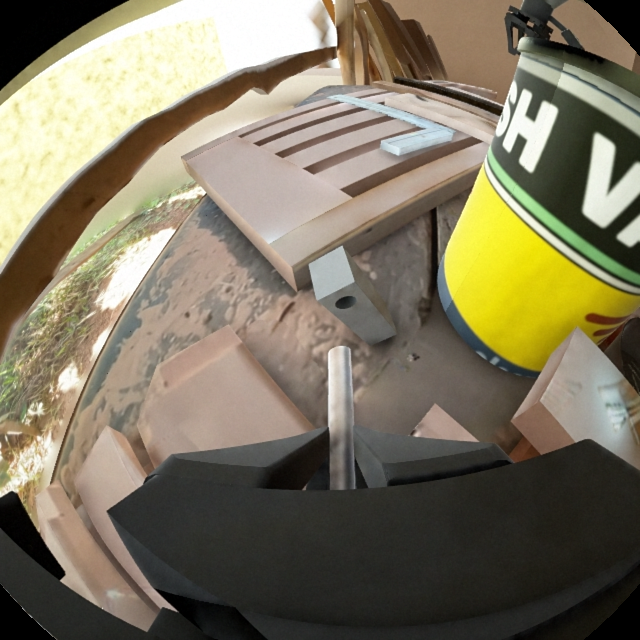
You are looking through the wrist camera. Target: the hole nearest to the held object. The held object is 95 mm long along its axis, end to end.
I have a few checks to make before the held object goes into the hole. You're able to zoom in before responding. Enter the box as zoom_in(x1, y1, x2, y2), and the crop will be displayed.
zoom_in(250, 280, 400, 430)
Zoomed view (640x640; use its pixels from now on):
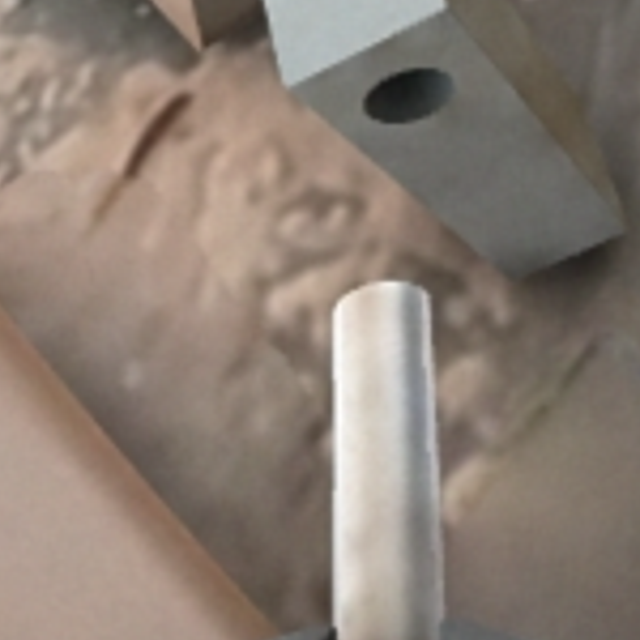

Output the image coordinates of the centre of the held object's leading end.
(382, 304)

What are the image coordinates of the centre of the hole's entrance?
(409, 96)

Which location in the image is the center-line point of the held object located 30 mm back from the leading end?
(391, 547)

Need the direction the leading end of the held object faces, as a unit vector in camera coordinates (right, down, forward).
[0.01, -0.73, 0.69]

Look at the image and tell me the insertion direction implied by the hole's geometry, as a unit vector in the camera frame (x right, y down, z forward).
[-0.18, -0.83, 0.53]

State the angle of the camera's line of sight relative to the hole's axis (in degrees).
56.0°

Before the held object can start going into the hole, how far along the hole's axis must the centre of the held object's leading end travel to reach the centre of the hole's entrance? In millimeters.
28.5 mm

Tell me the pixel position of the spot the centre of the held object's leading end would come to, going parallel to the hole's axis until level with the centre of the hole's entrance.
(332, 100)

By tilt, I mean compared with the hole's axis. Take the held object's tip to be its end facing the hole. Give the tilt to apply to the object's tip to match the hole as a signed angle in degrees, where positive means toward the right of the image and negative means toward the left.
-8.5°

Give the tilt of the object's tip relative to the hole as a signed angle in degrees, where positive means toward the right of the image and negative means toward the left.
+8.5°

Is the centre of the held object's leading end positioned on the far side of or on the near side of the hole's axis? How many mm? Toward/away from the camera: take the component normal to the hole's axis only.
Near side, 3.6 mm

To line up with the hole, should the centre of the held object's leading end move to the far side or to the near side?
Far side

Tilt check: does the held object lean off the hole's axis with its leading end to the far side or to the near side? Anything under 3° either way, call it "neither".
Far side

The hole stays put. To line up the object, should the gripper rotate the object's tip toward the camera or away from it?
Rotate the tip 12.9° toward the camera.
